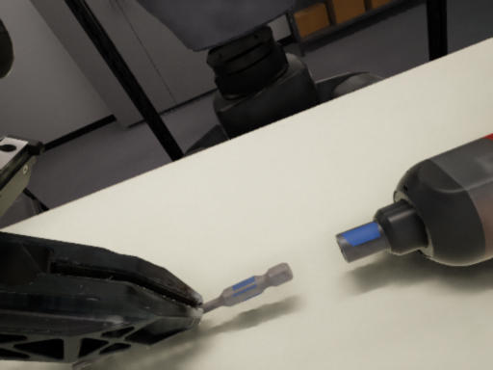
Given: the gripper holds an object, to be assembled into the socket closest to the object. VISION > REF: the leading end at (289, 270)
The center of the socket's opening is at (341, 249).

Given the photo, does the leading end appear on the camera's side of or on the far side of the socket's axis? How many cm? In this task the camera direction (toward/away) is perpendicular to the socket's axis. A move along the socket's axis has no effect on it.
Hard to tell from this view: probably between 0.60 cm to the camera's side and 1.60 cm to the far side. I'd look again from closer, or from another side.
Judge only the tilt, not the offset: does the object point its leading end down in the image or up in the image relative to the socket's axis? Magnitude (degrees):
up, 3.9°
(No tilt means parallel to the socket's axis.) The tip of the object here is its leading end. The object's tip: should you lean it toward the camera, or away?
away
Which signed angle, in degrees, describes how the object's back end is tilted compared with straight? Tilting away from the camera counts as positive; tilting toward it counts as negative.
+4.5°
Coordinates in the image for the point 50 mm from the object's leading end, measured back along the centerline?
(172, 322)
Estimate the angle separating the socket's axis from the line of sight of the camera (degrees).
86.4°
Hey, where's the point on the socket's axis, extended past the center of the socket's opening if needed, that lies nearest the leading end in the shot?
(289, 268)
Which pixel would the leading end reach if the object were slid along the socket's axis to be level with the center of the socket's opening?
(341, 251)
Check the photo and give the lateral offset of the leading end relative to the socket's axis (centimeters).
0.07 cm
